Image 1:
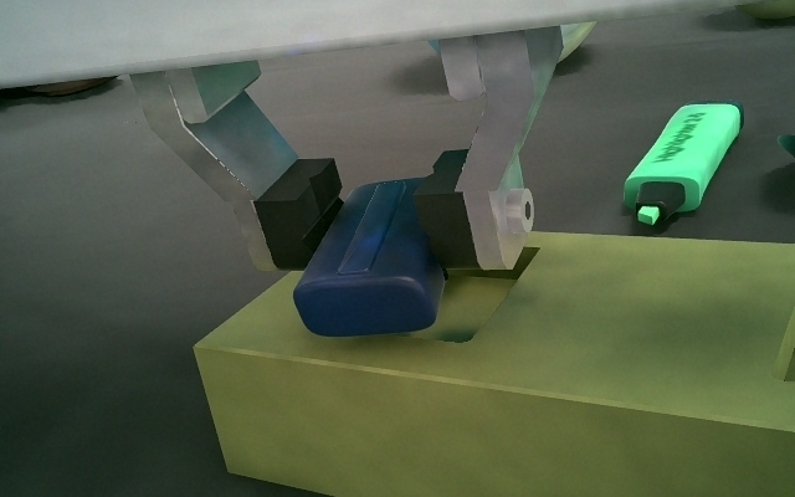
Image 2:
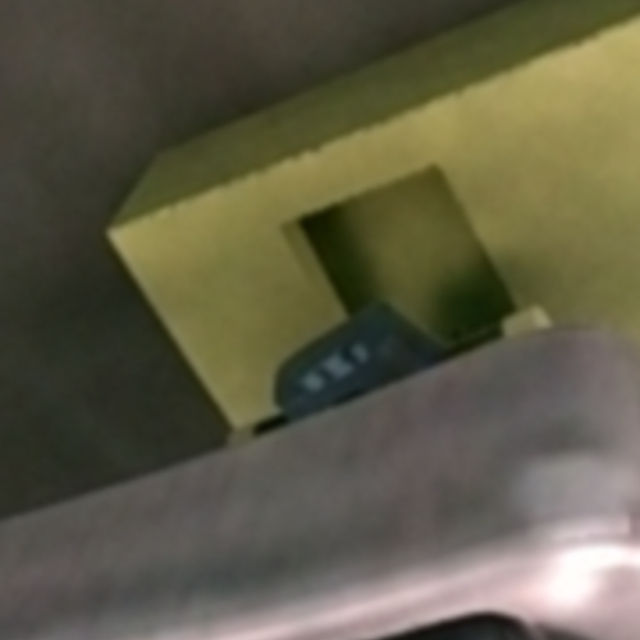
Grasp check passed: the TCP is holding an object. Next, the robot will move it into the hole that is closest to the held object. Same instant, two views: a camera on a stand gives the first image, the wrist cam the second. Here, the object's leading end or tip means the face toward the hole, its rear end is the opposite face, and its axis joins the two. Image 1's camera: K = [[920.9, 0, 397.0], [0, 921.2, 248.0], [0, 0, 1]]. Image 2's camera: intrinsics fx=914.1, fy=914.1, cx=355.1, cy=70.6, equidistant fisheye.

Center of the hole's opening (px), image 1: (446, 286)
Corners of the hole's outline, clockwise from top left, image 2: (273, 225), (447, 158), (545, 369), (386, 421)

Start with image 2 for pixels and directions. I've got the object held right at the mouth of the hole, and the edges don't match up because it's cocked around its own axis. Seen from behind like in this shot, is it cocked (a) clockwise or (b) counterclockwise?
b
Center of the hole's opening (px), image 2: (415, 302)
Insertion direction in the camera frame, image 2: [0.08, -0.33, 0.94]

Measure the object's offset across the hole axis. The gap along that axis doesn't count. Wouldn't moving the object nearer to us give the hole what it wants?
Yes

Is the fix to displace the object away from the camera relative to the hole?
No
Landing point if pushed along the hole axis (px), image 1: (399, 309)

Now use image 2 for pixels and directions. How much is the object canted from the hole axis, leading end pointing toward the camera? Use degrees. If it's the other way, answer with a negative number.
8.4

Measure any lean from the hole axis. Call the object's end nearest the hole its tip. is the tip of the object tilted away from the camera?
no

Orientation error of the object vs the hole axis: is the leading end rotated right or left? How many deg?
Left, 4.2°

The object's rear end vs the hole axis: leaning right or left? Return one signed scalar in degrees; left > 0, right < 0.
-4.2
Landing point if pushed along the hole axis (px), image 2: (414, 364)
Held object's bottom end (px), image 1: (393, 278)
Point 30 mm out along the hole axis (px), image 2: (408, 427)
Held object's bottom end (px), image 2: (413, 389)
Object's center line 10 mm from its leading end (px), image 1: (381, 235)
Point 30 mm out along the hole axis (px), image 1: (424, 147)
